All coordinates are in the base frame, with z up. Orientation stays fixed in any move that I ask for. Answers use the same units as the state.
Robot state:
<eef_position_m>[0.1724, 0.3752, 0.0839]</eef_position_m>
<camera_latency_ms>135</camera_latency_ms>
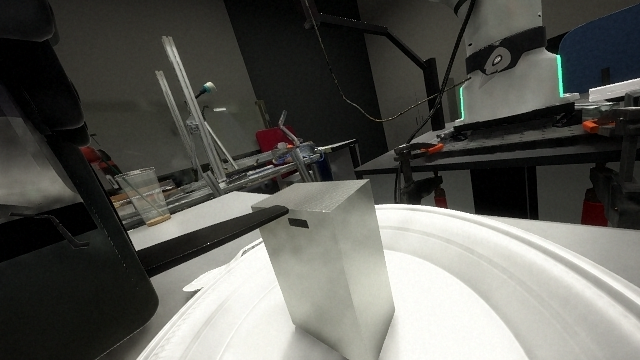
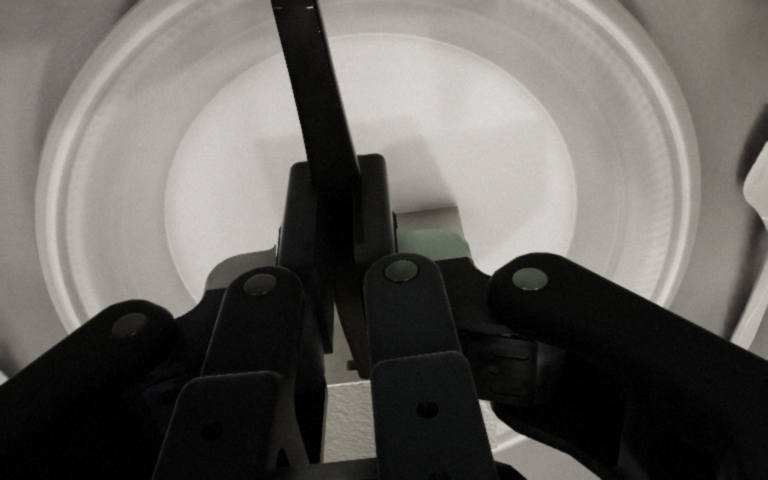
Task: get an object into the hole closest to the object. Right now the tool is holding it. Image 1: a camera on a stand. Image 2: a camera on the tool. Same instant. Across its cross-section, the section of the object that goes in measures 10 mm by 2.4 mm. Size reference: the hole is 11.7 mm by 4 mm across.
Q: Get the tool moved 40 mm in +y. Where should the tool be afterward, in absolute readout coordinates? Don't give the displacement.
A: [0.1724, 0.4152, 0.0839]
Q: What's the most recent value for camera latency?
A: 135 ms
